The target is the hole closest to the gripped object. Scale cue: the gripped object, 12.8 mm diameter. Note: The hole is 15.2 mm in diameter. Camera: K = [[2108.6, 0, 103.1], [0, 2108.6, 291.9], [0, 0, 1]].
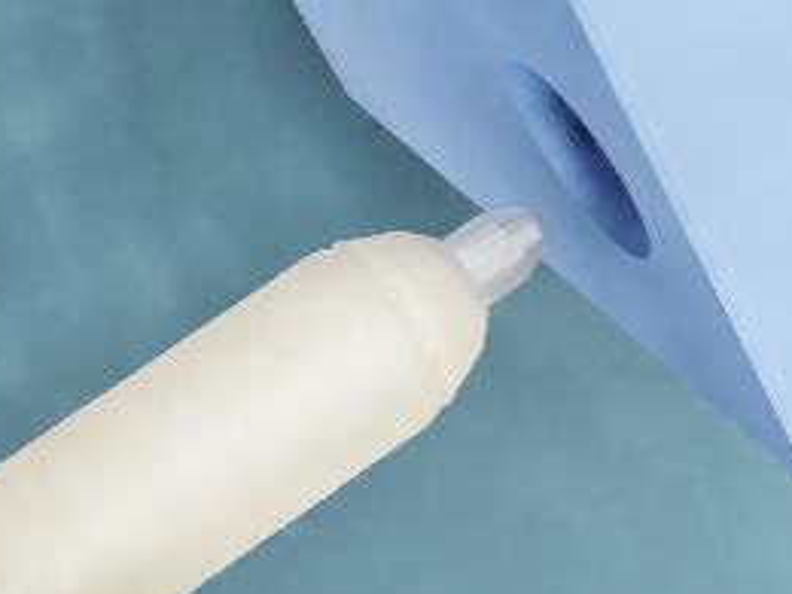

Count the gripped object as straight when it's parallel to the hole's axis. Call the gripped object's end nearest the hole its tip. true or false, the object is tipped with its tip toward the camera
false
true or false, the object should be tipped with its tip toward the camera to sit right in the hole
true
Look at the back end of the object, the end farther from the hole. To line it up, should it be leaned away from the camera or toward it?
Away
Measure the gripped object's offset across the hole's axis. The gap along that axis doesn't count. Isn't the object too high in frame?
No
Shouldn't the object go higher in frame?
Yes
